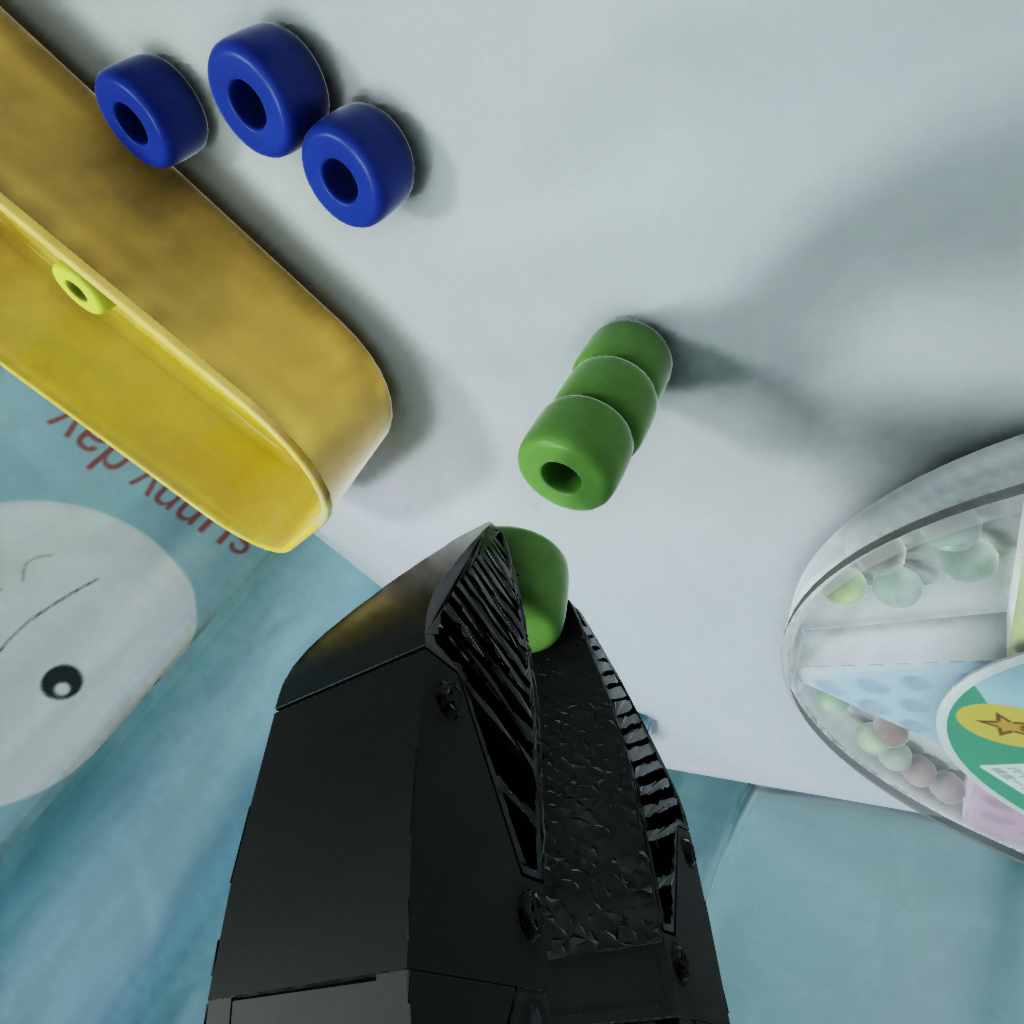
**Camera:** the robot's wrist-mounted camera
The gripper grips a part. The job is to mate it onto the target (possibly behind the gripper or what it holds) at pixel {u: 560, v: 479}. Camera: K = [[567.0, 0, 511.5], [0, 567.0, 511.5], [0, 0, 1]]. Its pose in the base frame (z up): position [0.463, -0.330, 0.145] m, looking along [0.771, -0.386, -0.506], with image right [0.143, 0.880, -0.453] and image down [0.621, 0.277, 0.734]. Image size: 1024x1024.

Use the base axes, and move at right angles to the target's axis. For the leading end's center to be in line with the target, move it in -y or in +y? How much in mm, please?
0.8 mm +y
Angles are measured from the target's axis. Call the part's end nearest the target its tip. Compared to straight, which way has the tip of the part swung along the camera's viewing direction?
Away from the camera
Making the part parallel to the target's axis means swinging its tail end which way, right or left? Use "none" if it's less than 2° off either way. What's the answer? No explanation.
left
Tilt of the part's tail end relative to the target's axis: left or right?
right
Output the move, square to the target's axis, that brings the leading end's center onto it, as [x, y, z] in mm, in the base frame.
[-0.2, 0.8, 0.0]
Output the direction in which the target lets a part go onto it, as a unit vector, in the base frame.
[0.00, 0.00, -1.00]
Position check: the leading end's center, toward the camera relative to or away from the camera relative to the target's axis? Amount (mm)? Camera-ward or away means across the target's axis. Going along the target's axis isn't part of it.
0.5 mm away
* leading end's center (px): [512, 557]
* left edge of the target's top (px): [517, 454]
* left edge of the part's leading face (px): [458, 541]
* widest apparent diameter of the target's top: 100 px
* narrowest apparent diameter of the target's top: 59 px
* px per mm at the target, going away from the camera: 2.3
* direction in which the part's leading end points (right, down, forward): [0.15, -0.76, 0.63]
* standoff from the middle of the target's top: 26.5 mm
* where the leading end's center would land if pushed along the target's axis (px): [558, 478]
